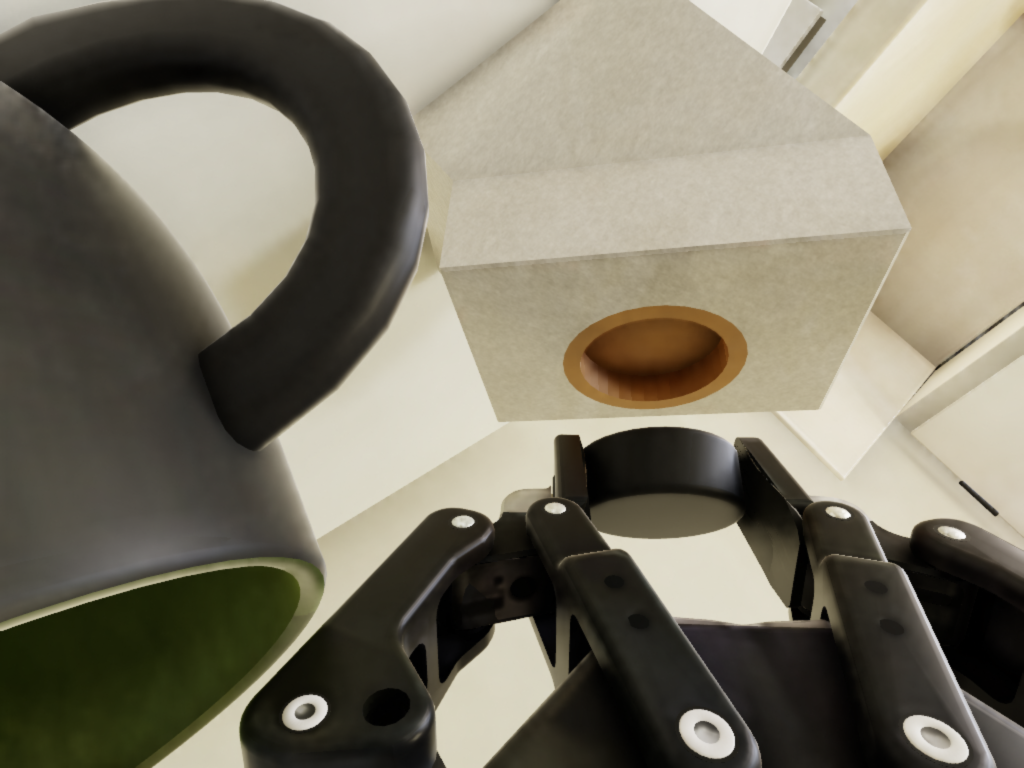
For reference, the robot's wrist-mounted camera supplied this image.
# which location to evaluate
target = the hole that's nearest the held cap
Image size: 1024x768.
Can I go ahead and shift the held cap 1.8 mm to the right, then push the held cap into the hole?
Not yet. Tilt the held cap's tail end 4 degrees nearer to the camera, pivoting on its leading end. Then make that move, and guide it straight in.
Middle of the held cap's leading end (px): (654, 457)
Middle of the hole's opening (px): (652, 363)
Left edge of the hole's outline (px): (580, 370)
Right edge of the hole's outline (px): (728, 356)
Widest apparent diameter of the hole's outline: 149 px
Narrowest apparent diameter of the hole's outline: 82 px
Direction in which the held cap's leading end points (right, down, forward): [0.04, -0.87, 0.49]
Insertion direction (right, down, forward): [0.05, -0.84, 0.54]
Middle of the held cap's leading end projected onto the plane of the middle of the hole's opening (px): (646, 363)
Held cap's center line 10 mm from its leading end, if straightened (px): (657, 491)
